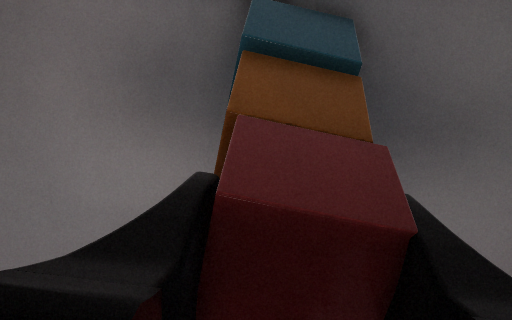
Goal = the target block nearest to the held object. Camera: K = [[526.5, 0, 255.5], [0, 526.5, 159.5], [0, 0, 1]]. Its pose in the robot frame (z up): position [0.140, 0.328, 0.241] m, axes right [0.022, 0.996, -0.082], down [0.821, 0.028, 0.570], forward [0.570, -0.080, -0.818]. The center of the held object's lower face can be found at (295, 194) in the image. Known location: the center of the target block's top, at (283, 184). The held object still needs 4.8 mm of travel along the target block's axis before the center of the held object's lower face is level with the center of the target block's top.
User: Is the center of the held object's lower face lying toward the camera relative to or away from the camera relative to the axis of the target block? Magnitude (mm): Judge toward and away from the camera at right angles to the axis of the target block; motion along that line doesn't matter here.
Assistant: Toward, 1 mm
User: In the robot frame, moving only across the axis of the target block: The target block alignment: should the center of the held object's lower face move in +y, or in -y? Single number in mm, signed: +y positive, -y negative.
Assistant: -3
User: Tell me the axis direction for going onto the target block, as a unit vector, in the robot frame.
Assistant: [0.00, 0.00, -1.00]
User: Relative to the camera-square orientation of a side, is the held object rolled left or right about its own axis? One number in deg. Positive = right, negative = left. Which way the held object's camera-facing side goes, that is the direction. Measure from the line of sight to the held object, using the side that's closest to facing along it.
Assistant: 12.8
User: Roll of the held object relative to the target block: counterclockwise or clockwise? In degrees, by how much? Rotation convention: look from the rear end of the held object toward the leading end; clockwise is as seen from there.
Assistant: Counterclockwise, 0.9 degrees
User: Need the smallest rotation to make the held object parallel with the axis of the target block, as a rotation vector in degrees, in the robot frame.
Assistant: [1, 8, 0]
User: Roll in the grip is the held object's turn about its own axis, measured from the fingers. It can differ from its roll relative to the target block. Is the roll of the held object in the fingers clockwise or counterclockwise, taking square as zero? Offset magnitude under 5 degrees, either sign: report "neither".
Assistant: Clockwise
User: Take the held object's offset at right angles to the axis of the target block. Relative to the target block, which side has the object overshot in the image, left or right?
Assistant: Right
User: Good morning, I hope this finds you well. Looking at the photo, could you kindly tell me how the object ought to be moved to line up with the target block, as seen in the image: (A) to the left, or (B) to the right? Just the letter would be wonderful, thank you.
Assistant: A
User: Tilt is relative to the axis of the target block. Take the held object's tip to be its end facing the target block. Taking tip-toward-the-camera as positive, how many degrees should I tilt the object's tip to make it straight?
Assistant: 7.9 degrees
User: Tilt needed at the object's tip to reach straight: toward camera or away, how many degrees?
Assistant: Toward, 7.9°
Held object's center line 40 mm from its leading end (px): (294, 291)
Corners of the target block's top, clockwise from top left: (225, 108), (375, 142), (331, 248), (203, 221)
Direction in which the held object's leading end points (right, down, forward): [0.07, -0.45, 0.89]
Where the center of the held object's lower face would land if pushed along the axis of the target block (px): (295, 183)
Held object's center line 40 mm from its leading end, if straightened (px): (291, 309)
